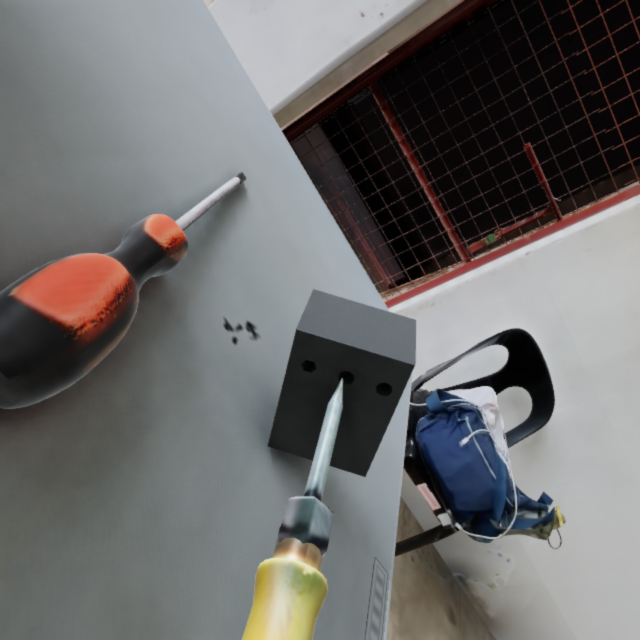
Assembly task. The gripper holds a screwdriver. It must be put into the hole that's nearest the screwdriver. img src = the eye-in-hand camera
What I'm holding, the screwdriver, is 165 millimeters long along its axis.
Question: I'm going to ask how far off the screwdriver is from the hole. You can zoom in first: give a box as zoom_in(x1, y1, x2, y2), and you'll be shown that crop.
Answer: zoom_in(300, 350, 400, 450)
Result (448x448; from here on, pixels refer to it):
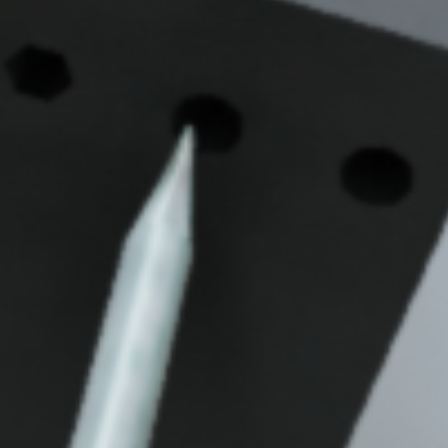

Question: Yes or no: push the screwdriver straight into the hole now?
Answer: No. Tilt the screwdriver's tail end 5° toward the viewer, pivoting on its leading end. Move the screwdriver 1.6 mm to the right. Then slide it straight in.
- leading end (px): (184, 146)
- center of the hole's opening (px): (207, 124)
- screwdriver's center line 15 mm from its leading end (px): (154, 267)
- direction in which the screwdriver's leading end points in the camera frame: [0.21, -0.58, 0.79]
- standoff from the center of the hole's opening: 3.4 mm
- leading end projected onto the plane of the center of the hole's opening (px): (189, 122)
